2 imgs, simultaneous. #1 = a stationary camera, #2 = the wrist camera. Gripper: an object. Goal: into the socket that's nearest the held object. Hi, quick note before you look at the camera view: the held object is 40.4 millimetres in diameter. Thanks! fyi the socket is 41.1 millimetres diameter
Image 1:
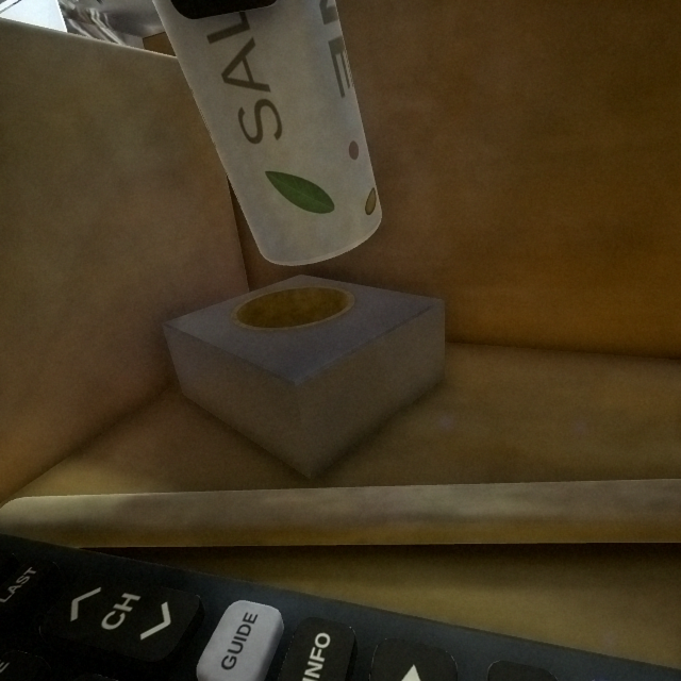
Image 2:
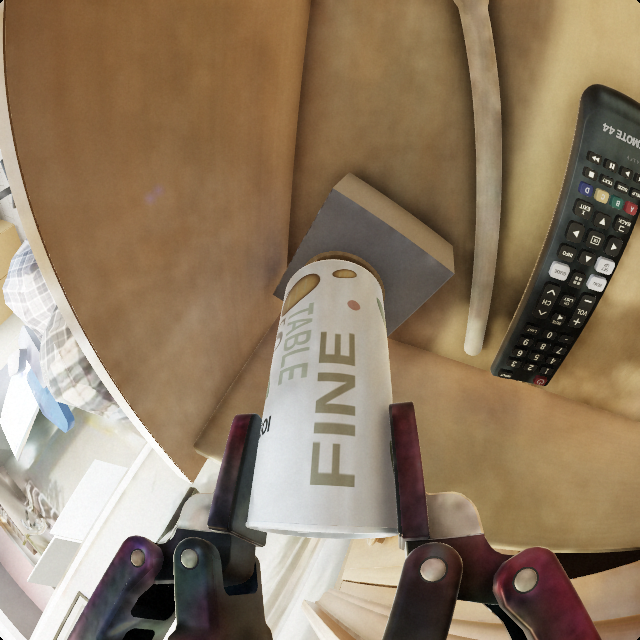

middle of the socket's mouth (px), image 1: (293, 305)
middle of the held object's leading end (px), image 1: (321, 234)
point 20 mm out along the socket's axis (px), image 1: (284, 250)
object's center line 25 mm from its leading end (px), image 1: (295, 155)
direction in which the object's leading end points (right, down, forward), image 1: [0.27, 0.76, 0.60]
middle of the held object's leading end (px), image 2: (333, 295)
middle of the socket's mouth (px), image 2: (341, 290)
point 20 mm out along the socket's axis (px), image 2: (329, 314)
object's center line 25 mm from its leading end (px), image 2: (331, 342)
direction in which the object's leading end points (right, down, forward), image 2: [0.06, -0.74, 0.68]
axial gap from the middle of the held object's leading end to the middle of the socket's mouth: 25.2 mm
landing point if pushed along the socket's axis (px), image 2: (348, 265)
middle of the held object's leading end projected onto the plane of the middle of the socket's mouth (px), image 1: (330, 308)

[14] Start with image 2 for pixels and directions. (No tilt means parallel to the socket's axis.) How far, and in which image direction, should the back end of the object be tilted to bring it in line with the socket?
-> 16° to the left

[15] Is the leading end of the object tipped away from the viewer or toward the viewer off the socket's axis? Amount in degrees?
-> 0°

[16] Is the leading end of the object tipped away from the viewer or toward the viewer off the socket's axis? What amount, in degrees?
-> 0°

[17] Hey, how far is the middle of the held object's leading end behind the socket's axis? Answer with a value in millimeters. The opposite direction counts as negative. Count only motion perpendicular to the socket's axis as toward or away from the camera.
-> -15.5
